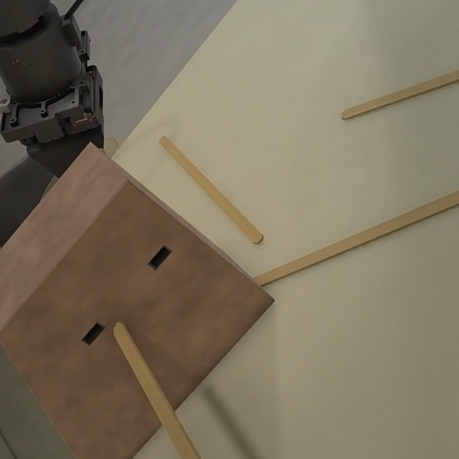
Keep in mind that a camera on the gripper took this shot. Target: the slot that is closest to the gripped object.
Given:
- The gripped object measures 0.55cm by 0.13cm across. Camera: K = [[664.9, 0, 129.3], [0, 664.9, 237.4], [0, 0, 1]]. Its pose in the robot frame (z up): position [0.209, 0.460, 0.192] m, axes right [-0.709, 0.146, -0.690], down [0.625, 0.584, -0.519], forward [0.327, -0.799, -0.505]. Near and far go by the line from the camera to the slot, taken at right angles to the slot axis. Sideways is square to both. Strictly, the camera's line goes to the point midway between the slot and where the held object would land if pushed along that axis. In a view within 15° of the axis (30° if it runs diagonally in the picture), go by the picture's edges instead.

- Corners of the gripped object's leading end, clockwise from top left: (117, 320), (120, 321), (115, 331), (112, 330)

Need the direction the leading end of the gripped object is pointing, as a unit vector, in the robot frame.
[0.23, -0.97, 0.02]
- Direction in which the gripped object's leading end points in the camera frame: [-0.32, -0.44, 0.84]

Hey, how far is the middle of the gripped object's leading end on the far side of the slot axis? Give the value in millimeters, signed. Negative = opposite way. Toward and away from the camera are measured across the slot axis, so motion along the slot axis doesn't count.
-1.6

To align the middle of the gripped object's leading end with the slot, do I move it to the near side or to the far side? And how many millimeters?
Far side, 1.6 mm
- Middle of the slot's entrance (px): (93, 333)

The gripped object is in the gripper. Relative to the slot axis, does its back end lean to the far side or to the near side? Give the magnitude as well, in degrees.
Far side, 1.9°

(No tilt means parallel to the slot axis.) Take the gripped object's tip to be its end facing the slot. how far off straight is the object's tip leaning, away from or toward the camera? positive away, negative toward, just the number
-1.9°
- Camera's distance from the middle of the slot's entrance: 25.3 cm

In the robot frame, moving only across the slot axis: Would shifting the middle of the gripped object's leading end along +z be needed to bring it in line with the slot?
Yes
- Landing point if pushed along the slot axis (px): (112, 318)
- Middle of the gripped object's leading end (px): (116, 325)
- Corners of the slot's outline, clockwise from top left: (96, 323), (104, 328), (90, 344), (82, 339)
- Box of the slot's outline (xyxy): [82, 323, 104, 344]

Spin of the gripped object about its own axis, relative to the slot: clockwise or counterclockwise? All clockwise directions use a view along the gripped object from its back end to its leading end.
Counterclockwise
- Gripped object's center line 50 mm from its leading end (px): (166, 415)
